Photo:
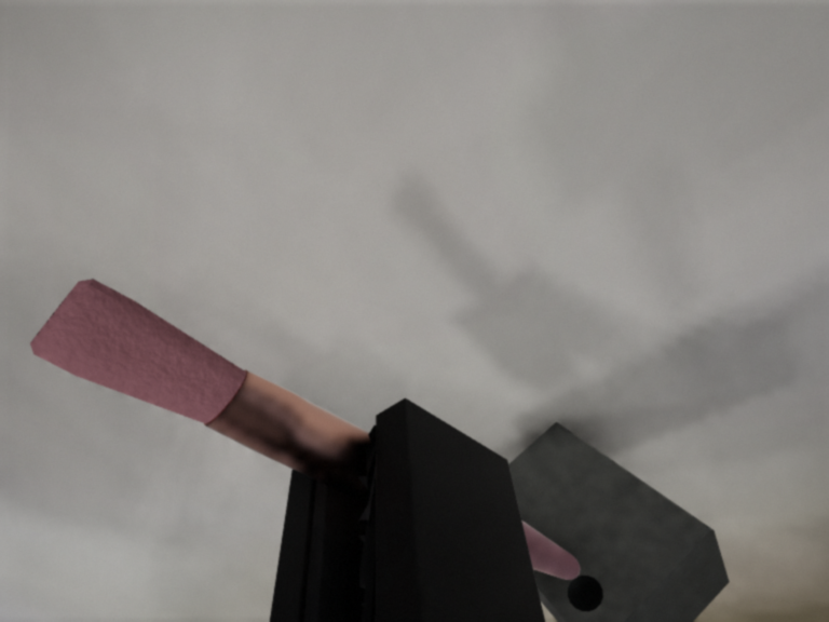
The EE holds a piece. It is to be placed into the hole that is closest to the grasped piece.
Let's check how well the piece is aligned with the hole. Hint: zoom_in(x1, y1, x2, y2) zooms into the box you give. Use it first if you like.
zoom_in(510, 482, 650, 622)
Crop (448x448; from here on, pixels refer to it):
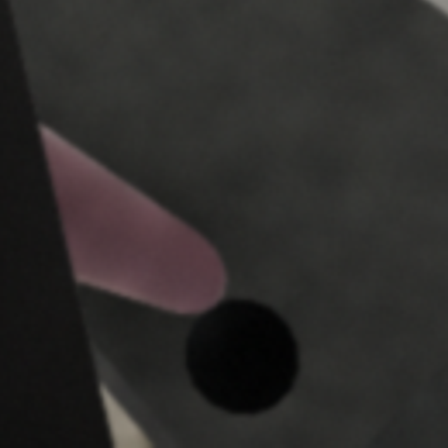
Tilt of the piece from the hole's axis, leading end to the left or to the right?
right
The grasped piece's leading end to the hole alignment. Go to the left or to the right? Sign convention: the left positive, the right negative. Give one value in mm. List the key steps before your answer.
Leading end at (204, 281), hole at (241, 355)
Gap along the axis ≈ 11.0 mm
Pushed straight in, it lands at (246, 351)
Its miss has a component of 5.9 px to the right
Scale that way ≈ 12.76 px/mm
Offset = 5.9 / 12.76 = 0.5 mm
Final answer: 0.5
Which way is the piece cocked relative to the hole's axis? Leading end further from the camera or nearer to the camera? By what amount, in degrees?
further, 5°
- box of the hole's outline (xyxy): [185, 299, 298, 414]
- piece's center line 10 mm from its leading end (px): (133, 246)
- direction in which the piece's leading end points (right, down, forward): [0.67, 0.52, 0.53]
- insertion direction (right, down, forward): [0.45, 0.75, 0.49]
